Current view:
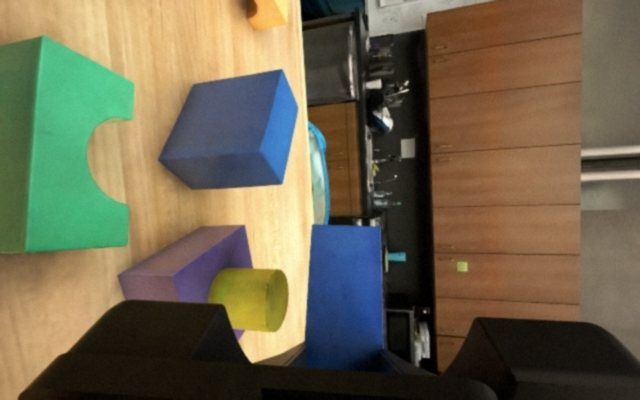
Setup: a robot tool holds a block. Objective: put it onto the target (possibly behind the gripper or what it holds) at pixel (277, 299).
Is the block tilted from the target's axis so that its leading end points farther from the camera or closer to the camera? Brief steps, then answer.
If it were straight, the block would be seen about 73° from end-on
It's seen about 85° from end-on
Its tail end leans 85 - 73 = 12° farther from the camera, so its leading end points closer to the camera
=> closer
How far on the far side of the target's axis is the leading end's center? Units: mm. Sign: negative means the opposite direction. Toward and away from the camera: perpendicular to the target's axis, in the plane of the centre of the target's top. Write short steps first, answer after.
Leading end at (313, 301), target at (277, 299)
Gap along the axis ≈ 25.3 mm
Pushed straight on, it lands at (274, 299)
Its miss has a component of 2.9 px closer to the camera
Scale that way ≈ 0.64 px/mm
Offset = 2.9 / 0.64 = 4.5 mm
=> -4.5
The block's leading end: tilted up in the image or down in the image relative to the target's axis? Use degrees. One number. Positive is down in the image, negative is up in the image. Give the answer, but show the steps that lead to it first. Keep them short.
Leading end at (313, 301)
30 mm back along its center line: (363, 303)
If it were straight, that would be at (363, 304)
The difference has a component of 0.3 px up in the image
At about 1.8 px/mm, that's 0.3 / 1.8 = 0.2 mm
Its tail end leans asin(0.2 / 30) = 0° that way
=> 0
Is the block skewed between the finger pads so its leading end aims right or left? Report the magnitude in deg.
left, 90°
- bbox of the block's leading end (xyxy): [300, 222, 320, 389]
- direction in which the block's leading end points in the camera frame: [-1.00, -0.02, 0.08]
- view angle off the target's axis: 66°
